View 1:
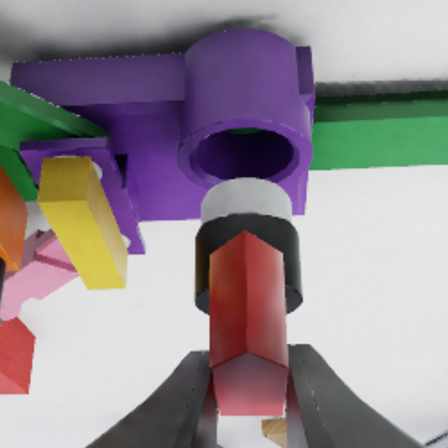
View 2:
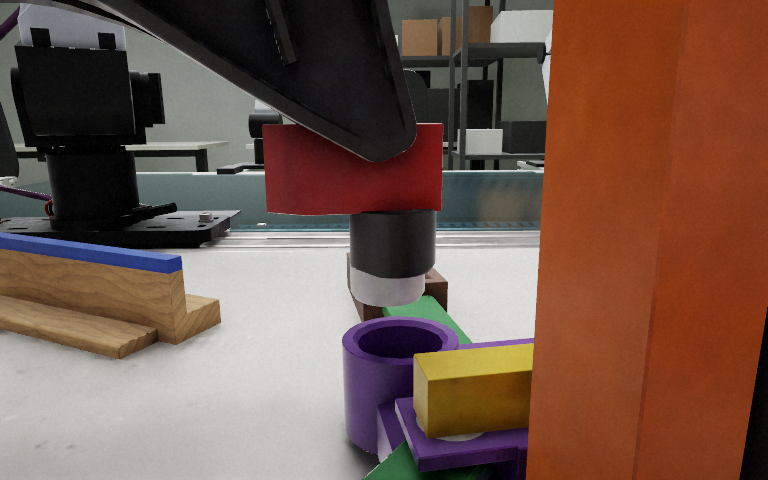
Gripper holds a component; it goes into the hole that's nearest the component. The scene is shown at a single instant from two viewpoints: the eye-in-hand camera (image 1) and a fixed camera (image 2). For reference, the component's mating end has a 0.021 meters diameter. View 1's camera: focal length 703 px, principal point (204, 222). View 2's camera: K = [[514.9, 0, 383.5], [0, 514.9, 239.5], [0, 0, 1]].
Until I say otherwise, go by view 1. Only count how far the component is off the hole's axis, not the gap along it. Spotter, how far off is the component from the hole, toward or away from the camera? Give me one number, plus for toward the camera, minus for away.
+3.7 mm

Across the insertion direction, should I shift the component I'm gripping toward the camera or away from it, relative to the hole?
I should shift it away from the camera.
